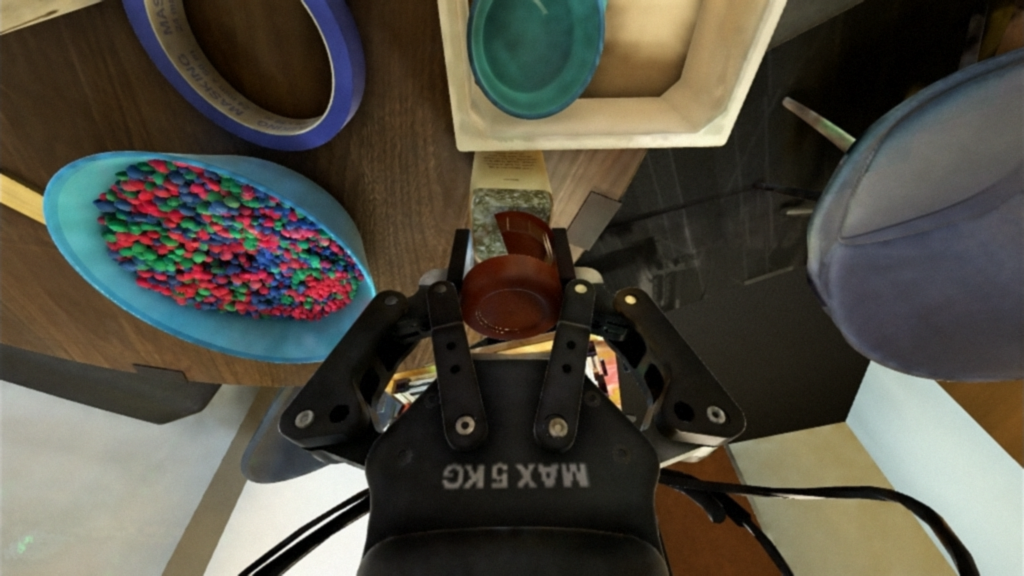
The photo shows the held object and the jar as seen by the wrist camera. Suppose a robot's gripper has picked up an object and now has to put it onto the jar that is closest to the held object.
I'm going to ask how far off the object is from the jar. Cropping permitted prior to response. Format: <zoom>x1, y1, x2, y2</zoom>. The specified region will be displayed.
<zoom>450, 200, 620, 370</zoom>
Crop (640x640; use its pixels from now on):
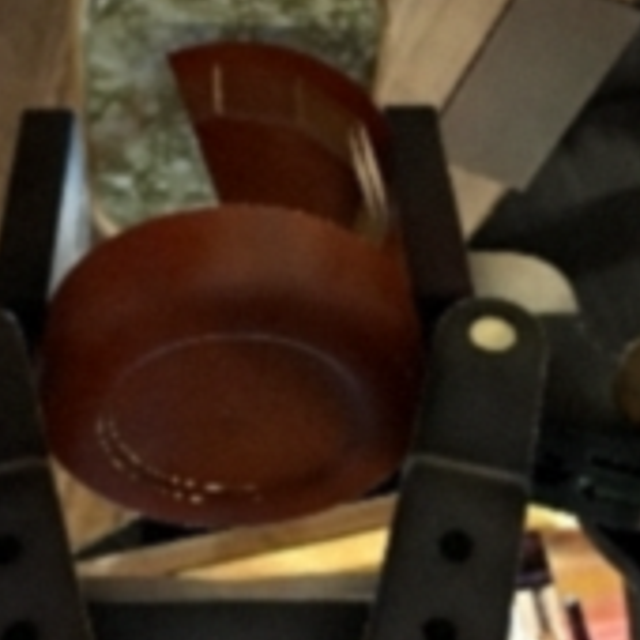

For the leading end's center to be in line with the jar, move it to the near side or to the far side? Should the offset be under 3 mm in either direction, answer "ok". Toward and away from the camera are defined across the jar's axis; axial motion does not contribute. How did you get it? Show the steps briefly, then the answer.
Leading end at [232, 342], jar at [231, 237]
Gap along the axis ≈ 14.0 mm
Pushed straight on, it lands at [229, 264]
Its miss has a component of 26.7 px to the far side
Scale that way ≈ 6.02 px/mm
Offset = 26.7 / 6.02 = 4.4 mm
So: Near side

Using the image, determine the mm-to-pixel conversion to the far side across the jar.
6.1
